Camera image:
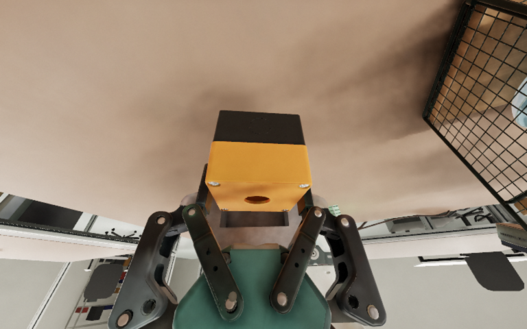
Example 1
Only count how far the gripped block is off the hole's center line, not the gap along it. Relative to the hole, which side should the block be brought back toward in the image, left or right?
Left
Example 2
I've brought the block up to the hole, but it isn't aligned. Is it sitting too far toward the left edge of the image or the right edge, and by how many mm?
The right edge, 2.5 mm
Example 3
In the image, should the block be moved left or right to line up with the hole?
Left
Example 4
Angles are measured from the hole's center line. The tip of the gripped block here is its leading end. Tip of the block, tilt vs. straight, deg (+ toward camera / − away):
-6°
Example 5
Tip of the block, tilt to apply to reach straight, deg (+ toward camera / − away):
6°
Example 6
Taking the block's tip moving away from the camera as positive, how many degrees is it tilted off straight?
6°
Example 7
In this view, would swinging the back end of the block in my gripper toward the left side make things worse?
No
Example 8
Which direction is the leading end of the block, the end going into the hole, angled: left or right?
left
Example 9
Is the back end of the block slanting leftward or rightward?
It slants rightward.
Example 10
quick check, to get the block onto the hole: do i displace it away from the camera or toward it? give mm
toward the camera, 6.5 mm
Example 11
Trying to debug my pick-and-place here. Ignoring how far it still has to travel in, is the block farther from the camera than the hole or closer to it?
Farther
